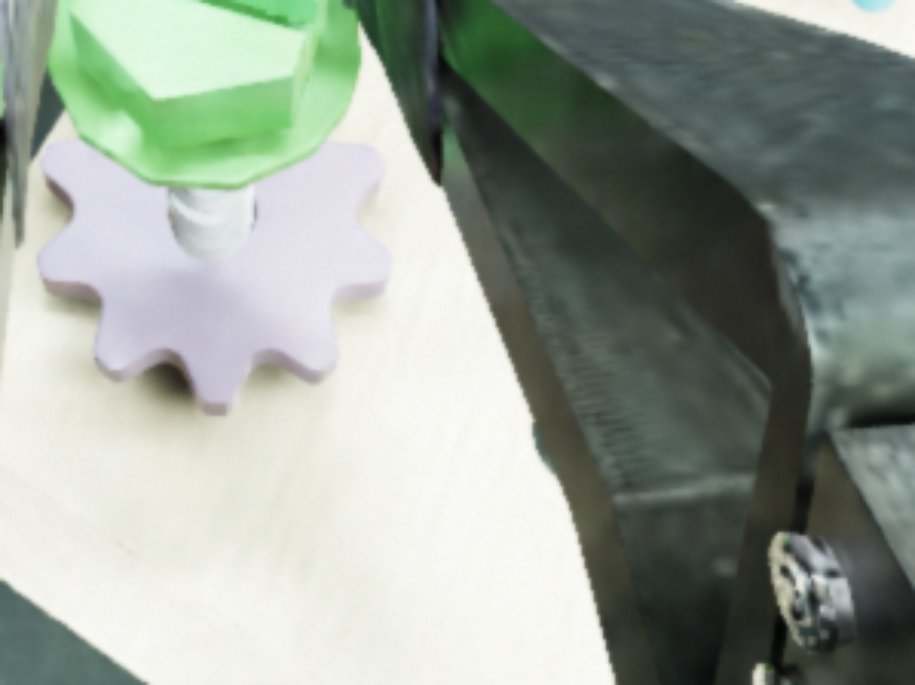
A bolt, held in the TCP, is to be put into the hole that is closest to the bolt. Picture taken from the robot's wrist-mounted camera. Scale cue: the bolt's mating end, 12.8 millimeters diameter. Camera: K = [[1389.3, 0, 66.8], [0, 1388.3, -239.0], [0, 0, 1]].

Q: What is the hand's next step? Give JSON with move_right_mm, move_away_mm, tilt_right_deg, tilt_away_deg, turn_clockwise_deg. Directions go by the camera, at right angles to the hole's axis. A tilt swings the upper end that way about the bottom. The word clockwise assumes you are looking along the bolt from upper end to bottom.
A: {"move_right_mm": 0.1, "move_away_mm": 8.9, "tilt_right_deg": 1, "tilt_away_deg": -4, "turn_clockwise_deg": 0}
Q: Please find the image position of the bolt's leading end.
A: [211, 223]
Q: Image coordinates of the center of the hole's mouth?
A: [211, 208]
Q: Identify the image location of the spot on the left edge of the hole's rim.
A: [167, 207]
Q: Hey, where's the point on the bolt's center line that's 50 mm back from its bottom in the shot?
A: [202, 36]
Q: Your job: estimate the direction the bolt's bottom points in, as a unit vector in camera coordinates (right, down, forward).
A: [0.10, 0.65, 0.75]
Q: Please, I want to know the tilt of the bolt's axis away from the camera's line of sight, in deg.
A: 22 degrees
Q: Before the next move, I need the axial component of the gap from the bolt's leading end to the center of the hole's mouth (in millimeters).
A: 20.9 mm
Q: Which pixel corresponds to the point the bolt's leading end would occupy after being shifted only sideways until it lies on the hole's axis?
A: [211, 158]
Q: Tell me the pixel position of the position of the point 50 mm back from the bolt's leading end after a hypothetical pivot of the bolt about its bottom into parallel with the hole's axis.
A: [210, 70]
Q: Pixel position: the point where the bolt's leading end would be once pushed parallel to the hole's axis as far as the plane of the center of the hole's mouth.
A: [211, 269]
